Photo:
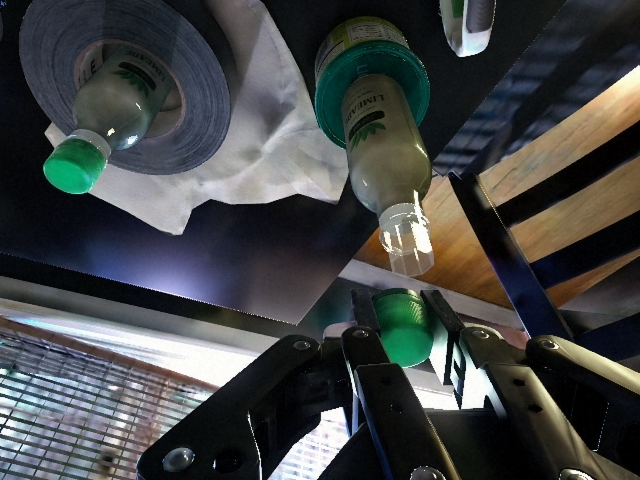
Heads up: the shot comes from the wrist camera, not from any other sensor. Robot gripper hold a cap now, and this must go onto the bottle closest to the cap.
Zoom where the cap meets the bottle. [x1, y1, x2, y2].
[280, 210, 450, 380]
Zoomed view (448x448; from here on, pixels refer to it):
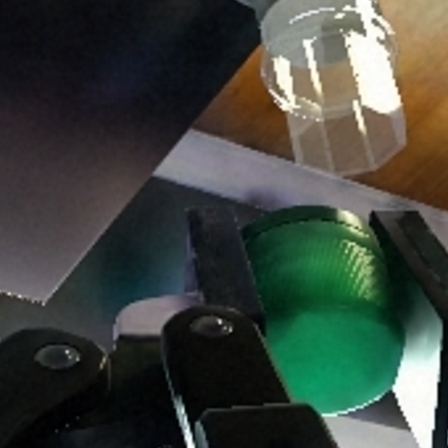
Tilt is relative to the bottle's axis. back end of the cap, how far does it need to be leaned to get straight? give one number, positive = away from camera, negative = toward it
+11°
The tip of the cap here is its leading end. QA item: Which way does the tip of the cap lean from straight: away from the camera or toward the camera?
The tip leans 11° away from the camera.
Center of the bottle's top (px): (348, 140)
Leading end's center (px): (301, 262)
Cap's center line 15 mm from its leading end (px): (316, 334)
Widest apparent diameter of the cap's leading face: 158 px
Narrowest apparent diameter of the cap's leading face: 111 px
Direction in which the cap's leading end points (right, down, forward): [0.01, -0.57, 0.82]
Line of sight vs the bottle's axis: 51 degrees
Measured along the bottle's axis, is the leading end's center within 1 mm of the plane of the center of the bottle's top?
No
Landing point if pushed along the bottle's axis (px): (281, 154)
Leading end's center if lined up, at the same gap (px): (376, 248)
